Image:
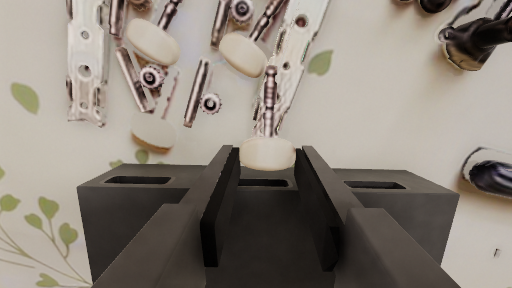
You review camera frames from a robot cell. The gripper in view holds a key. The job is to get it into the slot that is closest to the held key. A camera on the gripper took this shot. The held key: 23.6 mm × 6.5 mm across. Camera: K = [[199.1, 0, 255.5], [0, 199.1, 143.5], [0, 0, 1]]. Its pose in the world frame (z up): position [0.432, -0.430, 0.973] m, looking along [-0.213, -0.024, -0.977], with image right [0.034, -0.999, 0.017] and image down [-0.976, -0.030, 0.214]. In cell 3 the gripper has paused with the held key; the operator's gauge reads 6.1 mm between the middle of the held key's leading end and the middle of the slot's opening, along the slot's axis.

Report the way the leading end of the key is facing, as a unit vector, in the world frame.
[-1.00, 0.00, 0.10]

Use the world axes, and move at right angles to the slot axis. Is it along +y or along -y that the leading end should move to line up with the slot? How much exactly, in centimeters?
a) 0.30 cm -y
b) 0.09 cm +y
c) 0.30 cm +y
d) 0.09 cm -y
c

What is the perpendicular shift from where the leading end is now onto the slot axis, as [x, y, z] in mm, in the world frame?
[0.0, 3.0, -0.6]

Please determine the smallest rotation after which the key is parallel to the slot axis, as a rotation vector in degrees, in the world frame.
[0, -6, 0]

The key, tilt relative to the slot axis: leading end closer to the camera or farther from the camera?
Closer

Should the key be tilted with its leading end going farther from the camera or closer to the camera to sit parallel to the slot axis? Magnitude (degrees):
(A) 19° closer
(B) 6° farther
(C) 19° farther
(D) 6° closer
B

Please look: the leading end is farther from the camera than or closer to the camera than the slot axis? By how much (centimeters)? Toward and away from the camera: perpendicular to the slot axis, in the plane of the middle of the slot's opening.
Closer, 0.04 cm

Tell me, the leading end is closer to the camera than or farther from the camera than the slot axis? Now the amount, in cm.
Closer, 0.04 cm

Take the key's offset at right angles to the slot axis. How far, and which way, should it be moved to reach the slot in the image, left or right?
3.0 mm left

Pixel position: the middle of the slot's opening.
(259, 182)

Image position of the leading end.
(266, 169)

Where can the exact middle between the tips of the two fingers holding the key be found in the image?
(267, 160)

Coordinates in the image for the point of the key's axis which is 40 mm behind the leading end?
(270, 71)

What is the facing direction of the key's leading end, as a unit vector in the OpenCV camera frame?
[-0.03, 0.99, 0.12]

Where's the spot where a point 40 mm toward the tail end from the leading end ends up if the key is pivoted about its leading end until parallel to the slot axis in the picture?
(271, 69)

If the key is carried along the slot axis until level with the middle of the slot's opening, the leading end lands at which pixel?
(266, 183)
